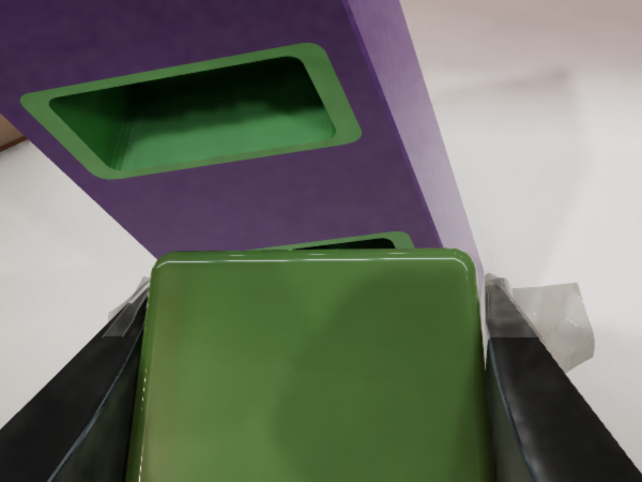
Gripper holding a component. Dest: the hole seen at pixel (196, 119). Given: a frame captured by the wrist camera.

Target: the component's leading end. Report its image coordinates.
(318,263)

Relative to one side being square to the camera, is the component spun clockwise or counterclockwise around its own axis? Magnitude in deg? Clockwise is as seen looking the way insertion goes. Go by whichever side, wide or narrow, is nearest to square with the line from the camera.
4 degrees counterclockwise

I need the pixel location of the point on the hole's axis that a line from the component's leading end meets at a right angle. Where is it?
(168,273)

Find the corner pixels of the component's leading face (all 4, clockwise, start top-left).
(153,248), (473,244), (456,275), (189,279)

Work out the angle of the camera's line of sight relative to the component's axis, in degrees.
78

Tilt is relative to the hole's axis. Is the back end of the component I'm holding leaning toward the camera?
No.

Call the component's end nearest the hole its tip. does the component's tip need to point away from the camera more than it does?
yes

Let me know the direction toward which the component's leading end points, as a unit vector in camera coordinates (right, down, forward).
[-0.01, -0.89, 0.45]

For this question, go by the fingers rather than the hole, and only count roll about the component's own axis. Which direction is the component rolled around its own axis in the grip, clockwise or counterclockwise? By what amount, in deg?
2 degrees clockwise

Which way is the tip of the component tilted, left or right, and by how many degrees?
Left, 3 degrees

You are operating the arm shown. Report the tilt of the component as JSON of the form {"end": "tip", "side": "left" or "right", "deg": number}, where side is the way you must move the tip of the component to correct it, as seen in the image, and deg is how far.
{"end": "tip", "side": "right", "deg": 3}

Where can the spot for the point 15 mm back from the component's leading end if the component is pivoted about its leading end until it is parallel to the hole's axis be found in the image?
(314,367)

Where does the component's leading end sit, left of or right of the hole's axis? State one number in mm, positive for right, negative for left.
21.9

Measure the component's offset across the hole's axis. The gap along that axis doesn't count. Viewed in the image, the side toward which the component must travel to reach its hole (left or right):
Left

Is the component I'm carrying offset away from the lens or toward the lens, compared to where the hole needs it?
It's offset toward the lens.

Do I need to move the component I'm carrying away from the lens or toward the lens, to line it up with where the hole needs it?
I need to move it away from the lens.

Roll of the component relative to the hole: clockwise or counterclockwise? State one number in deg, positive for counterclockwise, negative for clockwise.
-14

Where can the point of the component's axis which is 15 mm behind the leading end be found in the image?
(316,373)

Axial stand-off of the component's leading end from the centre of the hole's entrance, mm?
28.9 mm

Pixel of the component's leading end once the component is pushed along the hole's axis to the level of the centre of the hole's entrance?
(325,107)

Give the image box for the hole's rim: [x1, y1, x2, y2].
[42, 53, 340, 172]

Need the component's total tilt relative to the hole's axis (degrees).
13
